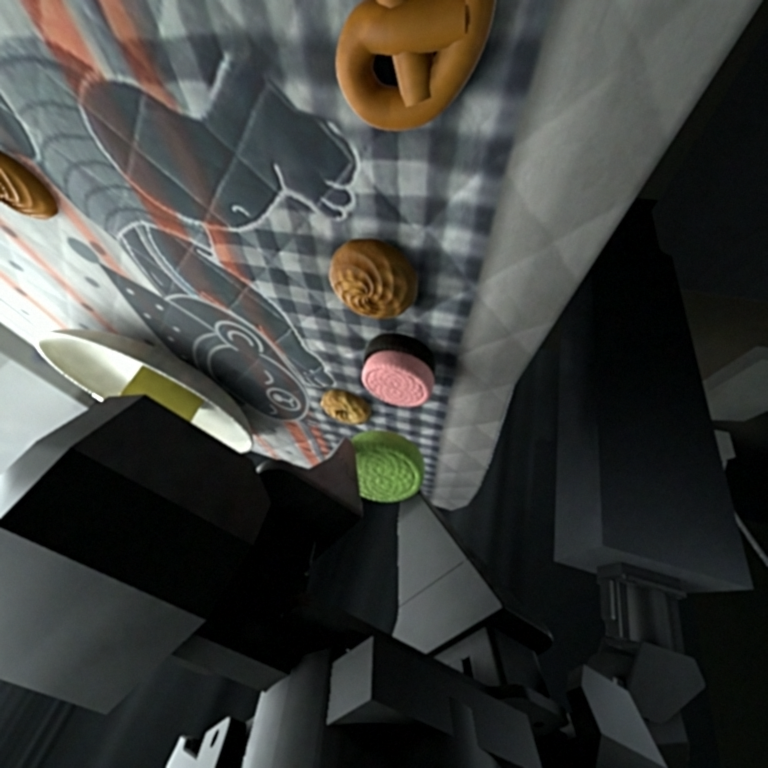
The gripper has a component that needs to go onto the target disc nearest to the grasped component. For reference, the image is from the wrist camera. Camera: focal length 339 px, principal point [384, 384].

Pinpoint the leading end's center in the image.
[383, 460]
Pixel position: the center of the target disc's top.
[395, 388]
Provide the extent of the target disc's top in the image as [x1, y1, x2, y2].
[362, 366, 429, 407]
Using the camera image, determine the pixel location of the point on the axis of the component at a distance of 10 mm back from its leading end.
[380, 475]
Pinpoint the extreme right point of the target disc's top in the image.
[429, 399]
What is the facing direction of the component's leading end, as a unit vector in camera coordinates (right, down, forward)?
[0.15, -0.56, 0.81]
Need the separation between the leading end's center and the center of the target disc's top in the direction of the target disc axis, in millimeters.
38.3
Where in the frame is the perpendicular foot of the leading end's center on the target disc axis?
[373, 452]
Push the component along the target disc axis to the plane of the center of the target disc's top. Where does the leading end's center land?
[403, 397]
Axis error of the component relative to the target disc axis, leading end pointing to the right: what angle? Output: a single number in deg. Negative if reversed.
-4
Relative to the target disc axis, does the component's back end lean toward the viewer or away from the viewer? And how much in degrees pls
23° toward
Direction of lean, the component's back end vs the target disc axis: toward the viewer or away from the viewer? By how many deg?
23° toward
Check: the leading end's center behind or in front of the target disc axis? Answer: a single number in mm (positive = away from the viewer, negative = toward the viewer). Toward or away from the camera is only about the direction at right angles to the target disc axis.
6.3
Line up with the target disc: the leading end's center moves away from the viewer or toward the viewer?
Toward
